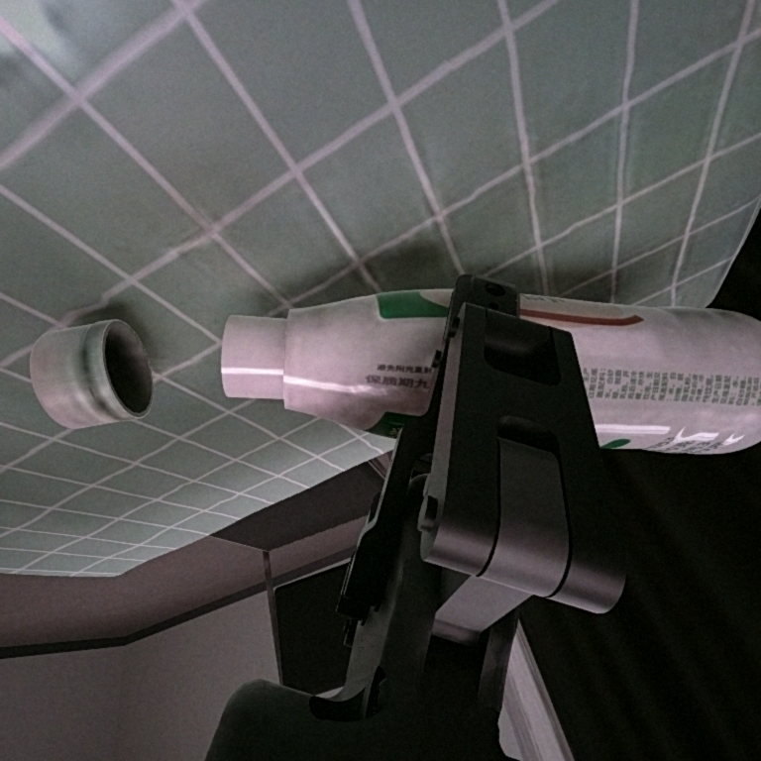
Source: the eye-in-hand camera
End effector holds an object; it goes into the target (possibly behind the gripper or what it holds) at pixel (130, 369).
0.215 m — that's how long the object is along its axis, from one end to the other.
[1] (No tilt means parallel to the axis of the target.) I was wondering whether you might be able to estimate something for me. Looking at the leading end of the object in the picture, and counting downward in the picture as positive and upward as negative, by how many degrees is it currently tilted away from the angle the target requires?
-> -14°
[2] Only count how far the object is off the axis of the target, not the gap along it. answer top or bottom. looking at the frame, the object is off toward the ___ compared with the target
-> bottom
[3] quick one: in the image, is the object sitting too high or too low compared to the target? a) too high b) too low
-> b
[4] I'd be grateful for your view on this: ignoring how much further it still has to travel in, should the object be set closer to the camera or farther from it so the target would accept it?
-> farther
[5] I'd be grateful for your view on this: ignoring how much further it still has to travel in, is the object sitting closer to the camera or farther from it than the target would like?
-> closer
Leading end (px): [231, 356]
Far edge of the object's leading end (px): [238, 354]
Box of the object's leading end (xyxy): [221, 314, 239, 397]
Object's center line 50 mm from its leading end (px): [366, 363]
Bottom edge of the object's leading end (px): [229, 396]
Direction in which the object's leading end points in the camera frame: [-0.99, -0.05, -0.16]
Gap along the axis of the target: 38.2 mm
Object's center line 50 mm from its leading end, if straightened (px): [363, 332]
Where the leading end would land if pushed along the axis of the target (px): [119, 376]
